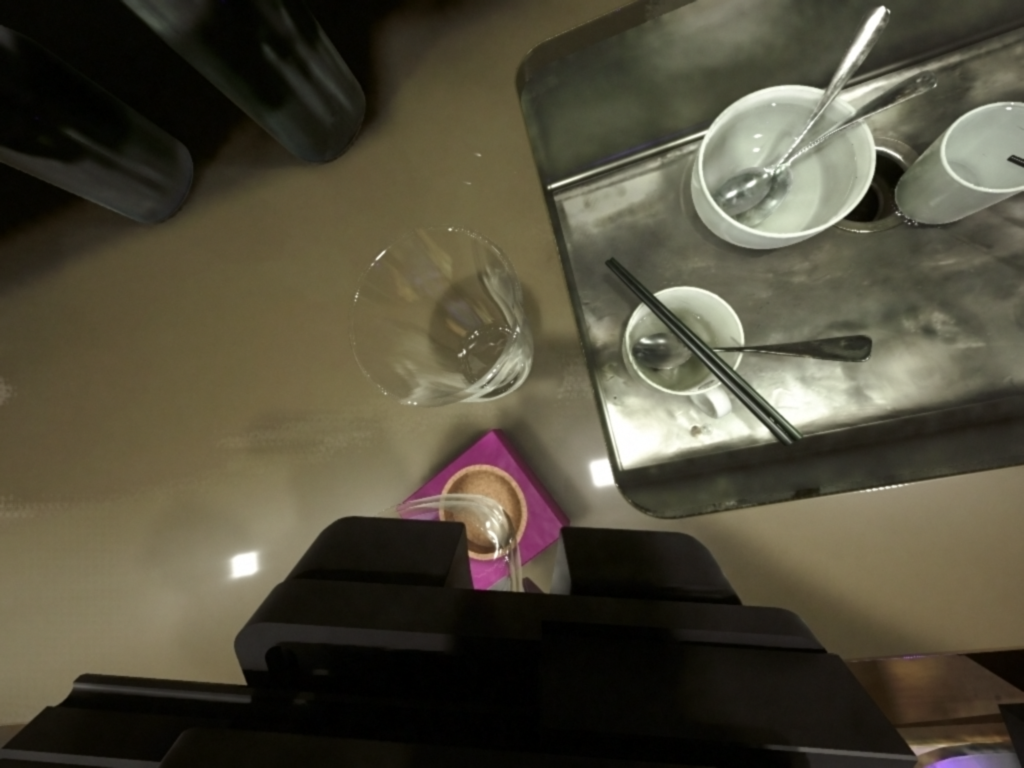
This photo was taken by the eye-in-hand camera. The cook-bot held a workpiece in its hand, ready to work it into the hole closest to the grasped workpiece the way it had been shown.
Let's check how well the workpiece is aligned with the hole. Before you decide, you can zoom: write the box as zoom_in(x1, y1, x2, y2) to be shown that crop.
zoom_in(400, 450, 580, 630)
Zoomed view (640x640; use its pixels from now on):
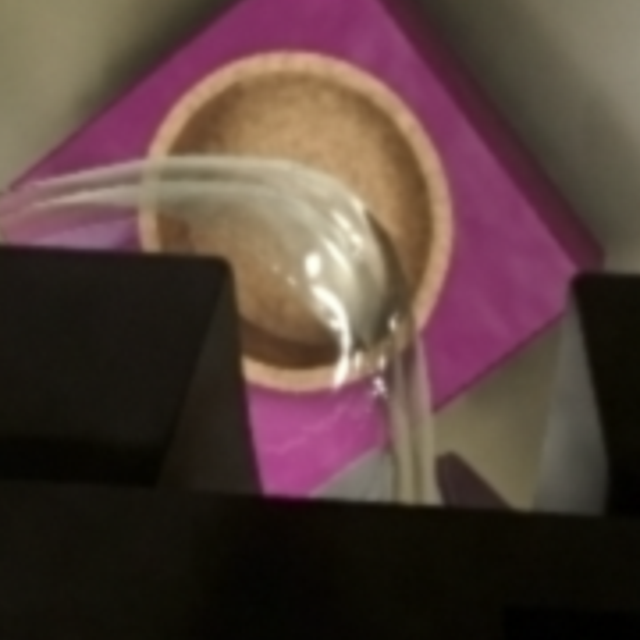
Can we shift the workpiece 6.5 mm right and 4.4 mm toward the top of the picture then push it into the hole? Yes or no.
No. That move goes the wrong way. Swing the workpiece's tail end 3.3° left and 2.9° toward the top of the picture, pivoting on its leading end. Move the workpiece 6.5 mm left and 4.4 mm toward the top of the picture. Then guide it straight in.
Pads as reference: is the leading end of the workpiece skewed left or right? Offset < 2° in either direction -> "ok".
Right
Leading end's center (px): [271, 293]
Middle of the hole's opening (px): [290, 218]
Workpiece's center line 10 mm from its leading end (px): [254, 316]
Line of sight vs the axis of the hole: 22.2°
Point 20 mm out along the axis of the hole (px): [256, 246]
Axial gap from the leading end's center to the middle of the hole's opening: 30.8 mm
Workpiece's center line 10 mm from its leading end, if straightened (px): [251, 313]
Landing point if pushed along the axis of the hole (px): [323, 244]
